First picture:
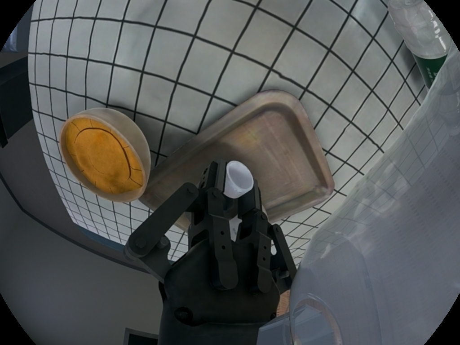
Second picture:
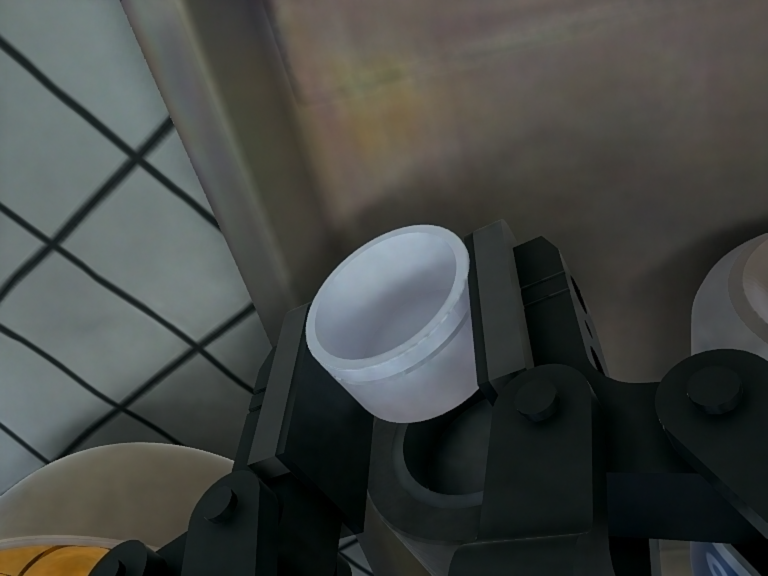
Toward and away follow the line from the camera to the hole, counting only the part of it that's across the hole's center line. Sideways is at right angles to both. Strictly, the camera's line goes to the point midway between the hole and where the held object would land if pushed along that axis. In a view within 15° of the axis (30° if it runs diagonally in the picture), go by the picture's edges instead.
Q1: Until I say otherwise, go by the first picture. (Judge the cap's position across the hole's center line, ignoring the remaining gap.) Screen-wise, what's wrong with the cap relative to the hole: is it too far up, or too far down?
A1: It's too far up on the screen.
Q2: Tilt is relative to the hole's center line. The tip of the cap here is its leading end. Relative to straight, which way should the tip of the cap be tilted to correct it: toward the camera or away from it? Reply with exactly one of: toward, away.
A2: toward
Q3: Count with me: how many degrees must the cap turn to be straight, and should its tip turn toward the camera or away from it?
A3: 6 degrees, toward the camera.
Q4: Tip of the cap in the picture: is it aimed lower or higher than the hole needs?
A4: higher
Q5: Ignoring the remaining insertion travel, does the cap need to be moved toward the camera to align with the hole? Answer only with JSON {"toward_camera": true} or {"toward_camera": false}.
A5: {"toward_camera": true}
